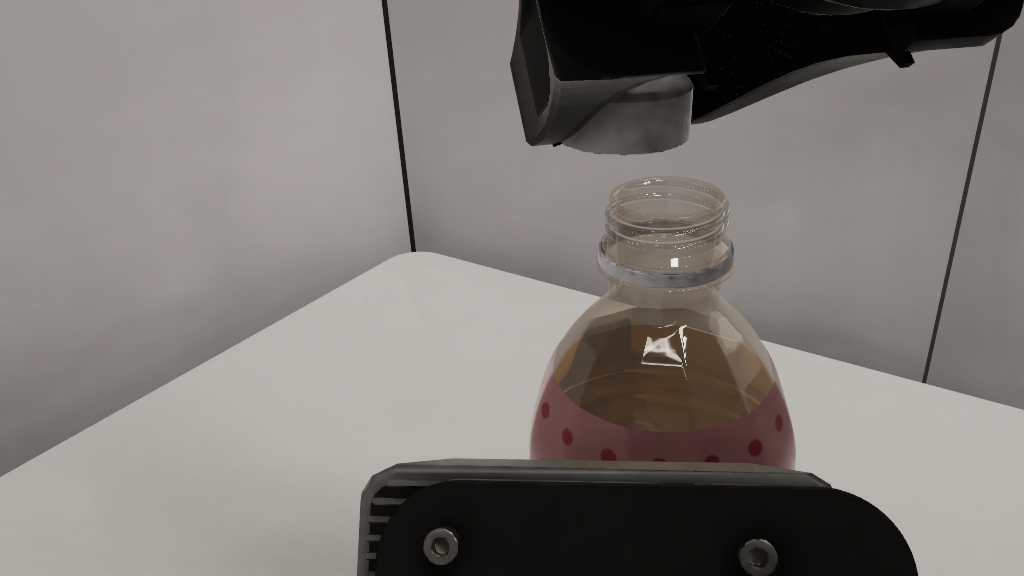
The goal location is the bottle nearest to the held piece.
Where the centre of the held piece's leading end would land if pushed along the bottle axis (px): (621, 174)
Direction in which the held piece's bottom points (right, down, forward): [0.03, 0.89, 0.45]
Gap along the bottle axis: 9.4 mm
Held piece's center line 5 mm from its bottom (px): (622, 113)

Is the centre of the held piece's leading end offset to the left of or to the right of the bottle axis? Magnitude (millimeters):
10.0 mm left

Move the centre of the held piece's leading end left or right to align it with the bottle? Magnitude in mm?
10.0 mm right

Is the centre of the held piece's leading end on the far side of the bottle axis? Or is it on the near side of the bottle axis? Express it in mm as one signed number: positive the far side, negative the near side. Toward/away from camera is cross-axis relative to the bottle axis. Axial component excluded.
+12.7

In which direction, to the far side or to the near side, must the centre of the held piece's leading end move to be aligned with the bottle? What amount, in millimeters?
12.7 mm to the near side
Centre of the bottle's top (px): (666, 194)
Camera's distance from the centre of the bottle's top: 18.4 cm

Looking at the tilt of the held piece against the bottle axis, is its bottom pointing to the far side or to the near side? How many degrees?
1° to the near side

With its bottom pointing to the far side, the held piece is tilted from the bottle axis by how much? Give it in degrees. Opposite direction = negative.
-1
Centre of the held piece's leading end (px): (621, 135)
